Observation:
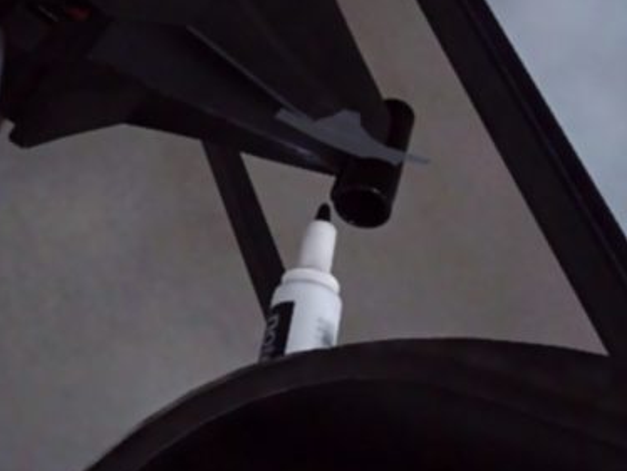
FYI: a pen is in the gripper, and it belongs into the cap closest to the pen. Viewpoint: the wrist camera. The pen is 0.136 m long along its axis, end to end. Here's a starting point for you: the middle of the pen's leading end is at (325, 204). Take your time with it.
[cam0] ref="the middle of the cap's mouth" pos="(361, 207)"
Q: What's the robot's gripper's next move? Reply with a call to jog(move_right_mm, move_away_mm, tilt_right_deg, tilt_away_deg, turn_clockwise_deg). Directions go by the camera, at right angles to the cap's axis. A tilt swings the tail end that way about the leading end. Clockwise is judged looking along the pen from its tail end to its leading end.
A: jog(8.3, -0.3, -8, -4, 0)
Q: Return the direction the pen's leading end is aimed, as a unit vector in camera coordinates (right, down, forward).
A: [0.18, -0.81, 0.56]
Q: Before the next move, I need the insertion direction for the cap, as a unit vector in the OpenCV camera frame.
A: [0.31, -0.73, 0.61]
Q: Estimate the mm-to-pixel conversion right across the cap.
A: 4.2
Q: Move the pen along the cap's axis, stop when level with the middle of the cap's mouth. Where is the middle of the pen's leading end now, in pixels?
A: (328, 196)
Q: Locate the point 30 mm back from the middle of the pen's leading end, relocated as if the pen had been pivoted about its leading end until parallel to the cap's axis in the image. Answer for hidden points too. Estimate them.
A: (287, 301)
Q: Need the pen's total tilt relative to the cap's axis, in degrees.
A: 9 degrees
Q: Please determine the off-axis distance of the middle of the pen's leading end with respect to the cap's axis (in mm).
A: 8.3 mm
